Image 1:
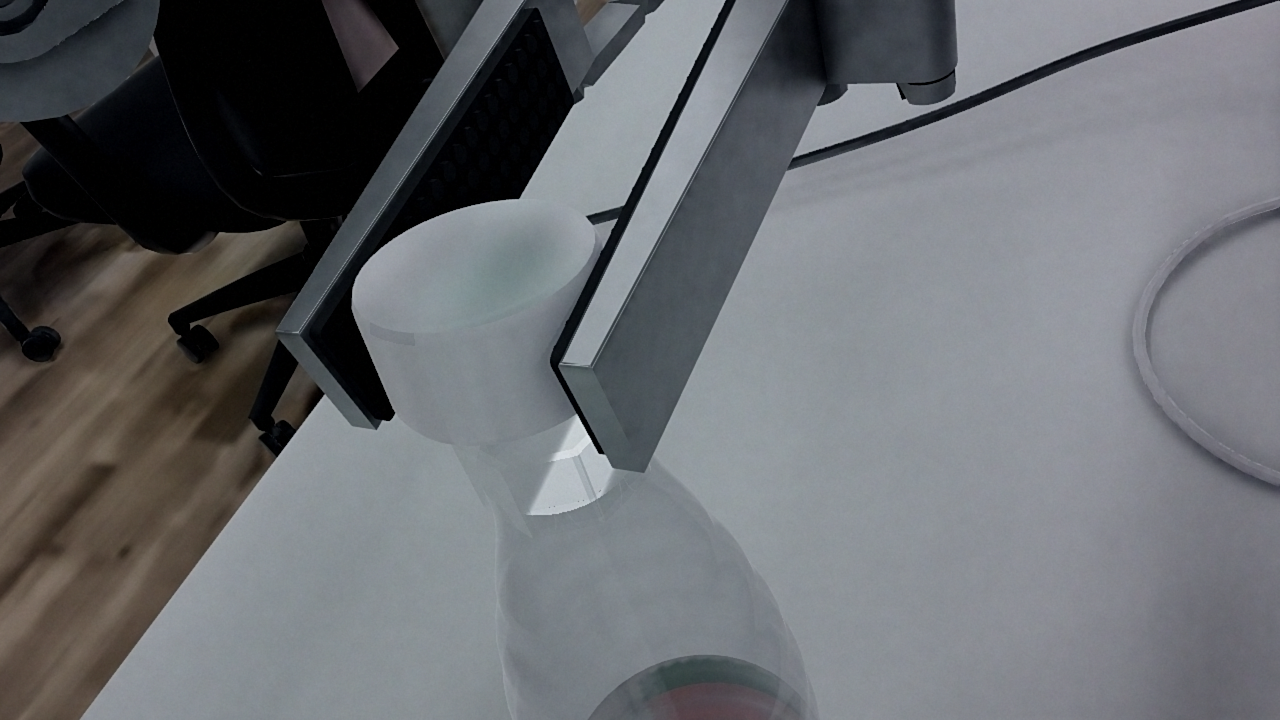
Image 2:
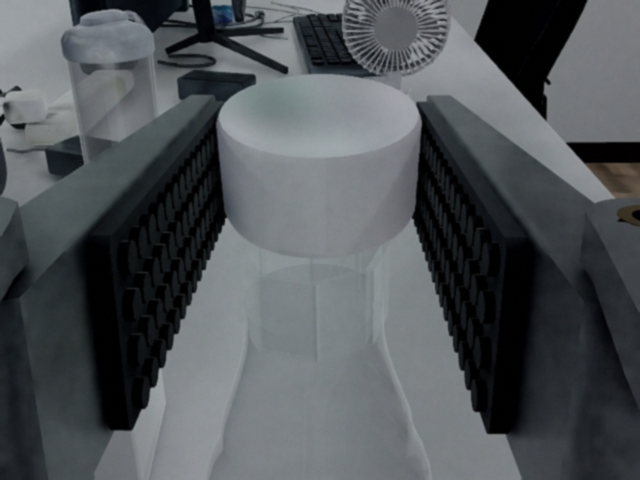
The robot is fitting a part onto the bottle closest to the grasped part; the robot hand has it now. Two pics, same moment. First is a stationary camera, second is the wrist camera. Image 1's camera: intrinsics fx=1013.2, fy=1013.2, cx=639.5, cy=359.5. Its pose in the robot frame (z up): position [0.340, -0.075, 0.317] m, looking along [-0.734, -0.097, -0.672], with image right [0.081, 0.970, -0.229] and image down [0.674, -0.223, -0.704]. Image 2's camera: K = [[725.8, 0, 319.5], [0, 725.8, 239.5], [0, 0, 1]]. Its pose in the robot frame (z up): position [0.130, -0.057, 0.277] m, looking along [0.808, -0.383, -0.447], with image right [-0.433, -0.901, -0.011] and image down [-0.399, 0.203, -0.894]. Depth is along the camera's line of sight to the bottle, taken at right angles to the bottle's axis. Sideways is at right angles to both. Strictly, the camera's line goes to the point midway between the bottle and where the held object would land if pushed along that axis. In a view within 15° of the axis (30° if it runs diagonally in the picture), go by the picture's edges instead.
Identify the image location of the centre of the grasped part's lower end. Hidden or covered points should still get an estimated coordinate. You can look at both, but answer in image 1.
(510, 372)
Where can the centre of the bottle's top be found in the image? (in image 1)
(538, 395)
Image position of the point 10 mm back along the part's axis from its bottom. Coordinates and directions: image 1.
(491, 313)
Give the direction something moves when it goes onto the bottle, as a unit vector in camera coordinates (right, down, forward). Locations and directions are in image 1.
[0.23, 0.70, 0.67]
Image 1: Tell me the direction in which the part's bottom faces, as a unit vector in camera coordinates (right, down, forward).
[0.19, 0.79, 0.58]
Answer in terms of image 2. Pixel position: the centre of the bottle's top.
(311, 245)
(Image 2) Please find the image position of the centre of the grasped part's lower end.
(319, 208)
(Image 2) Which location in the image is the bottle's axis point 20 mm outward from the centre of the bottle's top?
(309, 137)
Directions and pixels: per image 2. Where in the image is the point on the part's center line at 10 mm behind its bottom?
(319, 158)
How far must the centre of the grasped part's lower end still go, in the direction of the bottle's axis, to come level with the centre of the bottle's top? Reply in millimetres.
6.4 mm
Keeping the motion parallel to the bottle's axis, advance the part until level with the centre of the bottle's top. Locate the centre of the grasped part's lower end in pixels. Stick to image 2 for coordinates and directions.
(320, 241)
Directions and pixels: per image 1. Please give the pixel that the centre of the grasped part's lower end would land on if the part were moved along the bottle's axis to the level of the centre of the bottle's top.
(524, 403)
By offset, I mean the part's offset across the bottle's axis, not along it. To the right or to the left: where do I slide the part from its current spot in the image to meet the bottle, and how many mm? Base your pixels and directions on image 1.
To the right, 2.3 mm
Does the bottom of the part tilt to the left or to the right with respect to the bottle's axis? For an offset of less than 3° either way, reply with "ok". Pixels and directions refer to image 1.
left
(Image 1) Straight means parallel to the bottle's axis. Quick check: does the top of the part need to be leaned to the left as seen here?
Yes.
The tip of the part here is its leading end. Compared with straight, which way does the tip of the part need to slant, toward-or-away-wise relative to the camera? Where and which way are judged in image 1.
Away from the camera
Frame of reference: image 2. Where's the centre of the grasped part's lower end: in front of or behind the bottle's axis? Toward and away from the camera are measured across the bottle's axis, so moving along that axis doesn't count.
behind
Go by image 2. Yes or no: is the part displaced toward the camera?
No
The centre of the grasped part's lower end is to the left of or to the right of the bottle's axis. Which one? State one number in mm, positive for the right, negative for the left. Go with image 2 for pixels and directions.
1.6
